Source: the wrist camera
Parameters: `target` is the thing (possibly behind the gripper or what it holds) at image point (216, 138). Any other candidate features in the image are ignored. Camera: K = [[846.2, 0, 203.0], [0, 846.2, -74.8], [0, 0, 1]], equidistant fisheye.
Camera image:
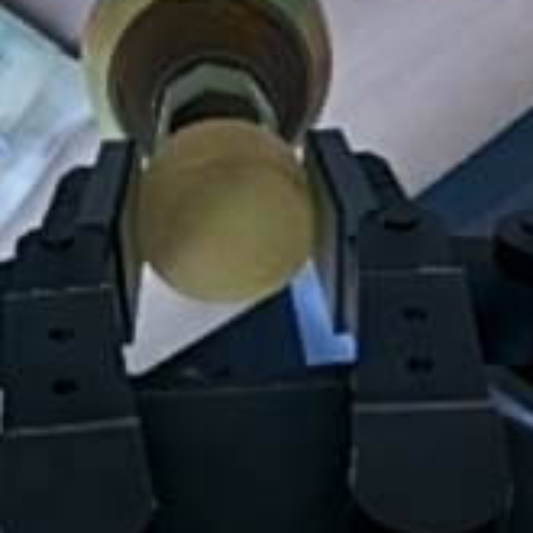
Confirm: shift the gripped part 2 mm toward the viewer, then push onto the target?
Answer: No. Swing the gripped part's back end 3° toward the viewer, pivoting on its leading end. Then make that move, and guide it straight on.
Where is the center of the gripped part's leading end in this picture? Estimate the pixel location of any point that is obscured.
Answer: (223, 193)
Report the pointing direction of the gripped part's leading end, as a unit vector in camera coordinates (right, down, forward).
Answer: [-0.02, -0.16, 0.99]
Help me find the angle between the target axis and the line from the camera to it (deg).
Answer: 21
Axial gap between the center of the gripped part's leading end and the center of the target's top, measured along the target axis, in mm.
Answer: 23 mm
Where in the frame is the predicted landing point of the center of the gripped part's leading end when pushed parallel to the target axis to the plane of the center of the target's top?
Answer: (219, 147)
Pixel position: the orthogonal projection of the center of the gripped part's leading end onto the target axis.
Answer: (221, 183)
